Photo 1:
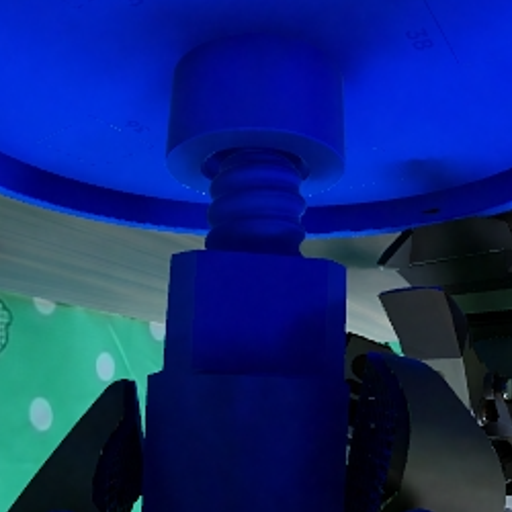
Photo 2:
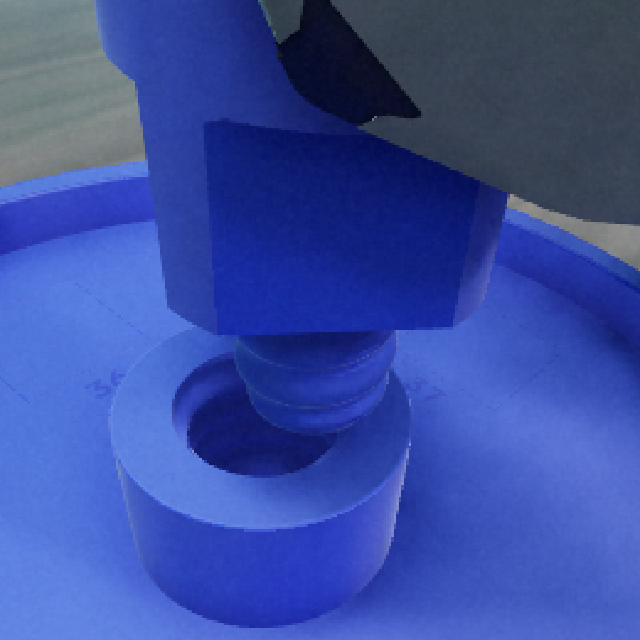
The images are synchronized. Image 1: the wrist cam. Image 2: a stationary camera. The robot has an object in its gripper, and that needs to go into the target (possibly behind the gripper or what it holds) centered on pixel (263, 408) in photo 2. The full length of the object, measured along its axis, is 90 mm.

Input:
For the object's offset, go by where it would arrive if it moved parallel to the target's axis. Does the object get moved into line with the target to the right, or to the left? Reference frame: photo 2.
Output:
left
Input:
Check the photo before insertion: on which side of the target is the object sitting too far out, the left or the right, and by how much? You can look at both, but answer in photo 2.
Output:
The right, 7 mm
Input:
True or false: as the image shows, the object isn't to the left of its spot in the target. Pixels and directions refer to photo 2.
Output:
True
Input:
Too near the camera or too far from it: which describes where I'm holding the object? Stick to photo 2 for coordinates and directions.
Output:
Too far from it.
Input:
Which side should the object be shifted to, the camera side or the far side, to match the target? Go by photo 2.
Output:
The camera side, 1 mm.
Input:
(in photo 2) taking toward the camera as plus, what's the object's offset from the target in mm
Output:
-1 mm
